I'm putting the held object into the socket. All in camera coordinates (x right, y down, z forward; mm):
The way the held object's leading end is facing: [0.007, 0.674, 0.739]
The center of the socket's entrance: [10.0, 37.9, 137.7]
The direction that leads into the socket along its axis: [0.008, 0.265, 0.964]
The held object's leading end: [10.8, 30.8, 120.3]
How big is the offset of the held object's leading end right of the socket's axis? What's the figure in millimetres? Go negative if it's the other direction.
0.9
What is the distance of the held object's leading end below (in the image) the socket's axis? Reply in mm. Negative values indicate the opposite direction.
-2.2
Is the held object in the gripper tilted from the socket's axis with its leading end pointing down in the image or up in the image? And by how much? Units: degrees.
down, 27 degrees
